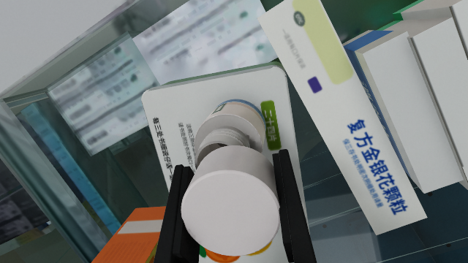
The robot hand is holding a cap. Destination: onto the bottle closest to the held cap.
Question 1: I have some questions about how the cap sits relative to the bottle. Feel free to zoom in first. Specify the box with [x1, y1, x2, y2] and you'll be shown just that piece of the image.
[170, 113, 320, 263]
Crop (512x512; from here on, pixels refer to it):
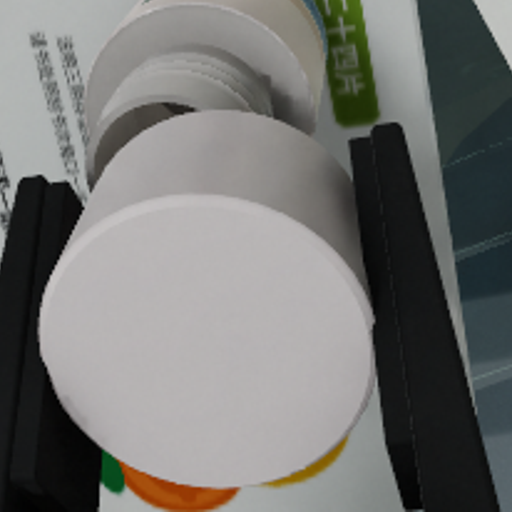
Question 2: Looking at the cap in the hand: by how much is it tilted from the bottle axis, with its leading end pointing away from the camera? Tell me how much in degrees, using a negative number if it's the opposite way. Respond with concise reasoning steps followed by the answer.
Leading end at x=226, y=241
20 mm back along its center line: x=211, y=321
If it were straight, that would be at x=203, y=322
The difference has a component of 2.9 px closer to the camera
At about 6.88 px/mm, that's 2.9 / 6.88 = 0.4 mm
Its rear end leans asin(0.4 / 20) = 1° that way, so its leading end points farther from the camera
Final answer: 1
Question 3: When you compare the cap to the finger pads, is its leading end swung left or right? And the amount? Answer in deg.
0 deg
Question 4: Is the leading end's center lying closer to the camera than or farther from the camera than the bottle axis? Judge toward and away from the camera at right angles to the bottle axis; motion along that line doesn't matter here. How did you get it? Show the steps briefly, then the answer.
Leading end at x=226, y=241, bottle at x=169, y=176
Gap along the axis ≈ 8.0 mm
Pushed straight on, it lands at x=234, y=215
Its miss has a component of 13.2 px farther from the camera
Scale that way ≈ 5.96 px/mm
Offset = 13.2 / 5.96 = 2.2 mm
Final answer: Farther
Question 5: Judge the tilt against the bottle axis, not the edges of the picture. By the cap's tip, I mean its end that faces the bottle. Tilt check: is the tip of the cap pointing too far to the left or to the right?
left
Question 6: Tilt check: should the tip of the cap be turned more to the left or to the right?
right
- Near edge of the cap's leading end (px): x=275, y=118
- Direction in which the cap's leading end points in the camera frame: [0.10, -0.32, 0.94]
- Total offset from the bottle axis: 11.4 mm
